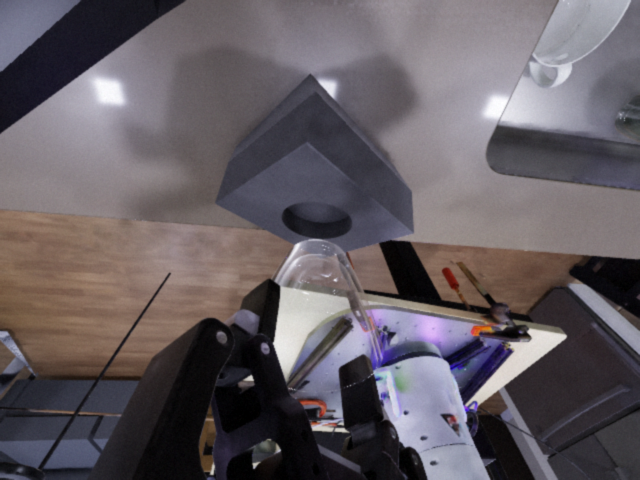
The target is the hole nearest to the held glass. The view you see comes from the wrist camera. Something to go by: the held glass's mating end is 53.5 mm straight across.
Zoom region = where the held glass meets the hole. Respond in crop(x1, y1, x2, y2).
crop(170, 140, 430, 400)
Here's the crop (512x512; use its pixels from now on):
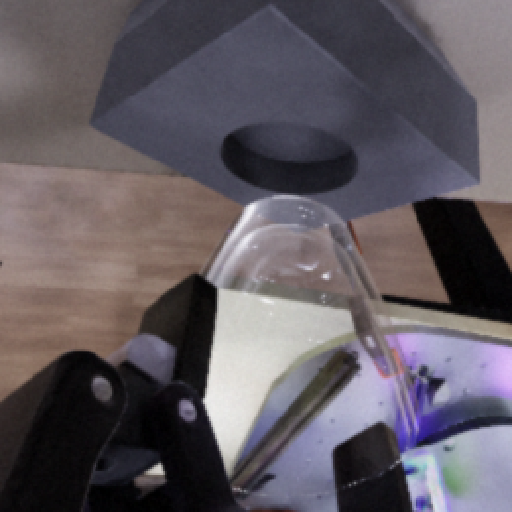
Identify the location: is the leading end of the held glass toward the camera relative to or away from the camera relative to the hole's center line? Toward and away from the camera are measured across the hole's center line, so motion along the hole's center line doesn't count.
away
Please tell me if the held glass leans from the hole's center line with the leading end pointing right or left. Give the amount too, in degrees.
left, 3°
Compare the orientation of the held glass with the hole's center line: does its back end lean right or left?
right
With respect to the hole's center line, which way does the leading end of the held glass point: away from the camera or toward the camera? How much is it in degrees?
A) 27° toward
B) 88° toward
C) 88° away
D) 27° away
D
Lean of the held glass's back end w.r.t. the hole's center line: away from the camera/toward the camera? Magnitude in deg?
toward, 27°
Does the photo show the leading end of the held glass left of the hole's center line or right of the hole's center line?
right
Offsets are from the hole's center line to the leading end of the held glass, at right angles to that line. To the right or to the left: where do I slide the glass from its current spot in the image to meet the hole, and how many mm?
To the left, 3.1 mm
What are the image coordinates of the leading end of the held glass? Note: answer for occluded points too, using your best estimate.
(287,242)
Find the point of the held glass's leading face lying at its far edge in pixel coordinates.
(283,285)
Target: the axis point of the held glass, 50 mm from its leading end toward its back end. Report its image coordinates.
(283,348)
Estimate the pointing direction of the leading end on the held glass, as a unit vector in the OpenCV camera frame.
[0.01, -0.59, 0.81]
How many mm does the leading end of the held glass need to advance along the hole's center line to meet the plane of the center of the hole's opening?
29.5 mm
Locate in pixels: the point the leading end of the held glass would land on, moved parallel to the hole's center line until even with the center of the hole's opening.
(295,174)
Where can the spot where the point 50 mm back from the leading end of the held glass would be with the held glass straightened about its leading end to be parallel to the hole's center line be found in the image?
(271,378)
